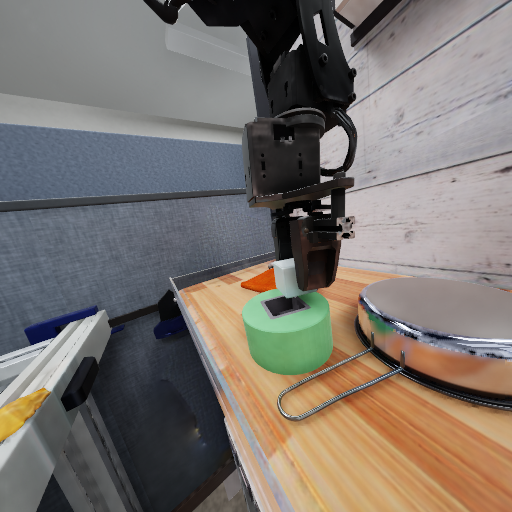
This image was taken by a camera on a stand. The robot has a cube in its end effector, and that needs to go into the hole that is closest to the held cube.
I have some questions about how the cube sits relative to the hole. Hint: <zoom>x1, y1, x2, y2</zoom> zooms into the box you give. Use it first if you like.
<zoom>260, 240, 370, 350</zoom>
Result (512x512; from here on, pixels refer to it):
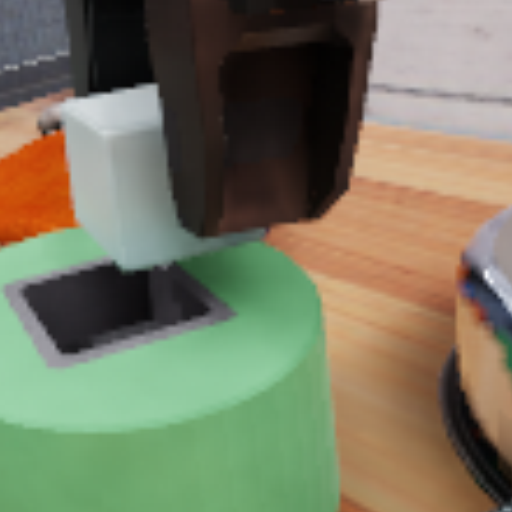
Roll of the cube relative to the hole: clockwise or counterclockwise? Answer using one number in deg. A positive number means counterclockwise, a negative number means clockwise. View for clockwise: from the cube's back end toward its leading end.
-2
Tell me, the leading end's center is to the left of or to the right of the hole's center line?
Right
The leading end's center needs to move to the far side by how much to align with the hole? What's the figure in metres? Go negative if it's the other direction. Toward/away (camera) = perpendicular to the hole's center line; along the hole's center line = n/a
-0.002
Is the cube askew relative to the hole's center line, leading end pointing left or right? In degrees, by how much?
1° left
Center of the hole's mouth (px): (108, 299)
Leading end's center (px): (164, 231)
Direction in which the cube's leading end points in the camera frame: [0.16, 0.97, 0.19]
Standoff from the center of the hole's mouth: 0.011 m
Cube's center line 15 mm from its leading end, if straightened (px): (153, 148)
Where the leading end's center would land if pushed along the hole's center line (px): (172, 287)
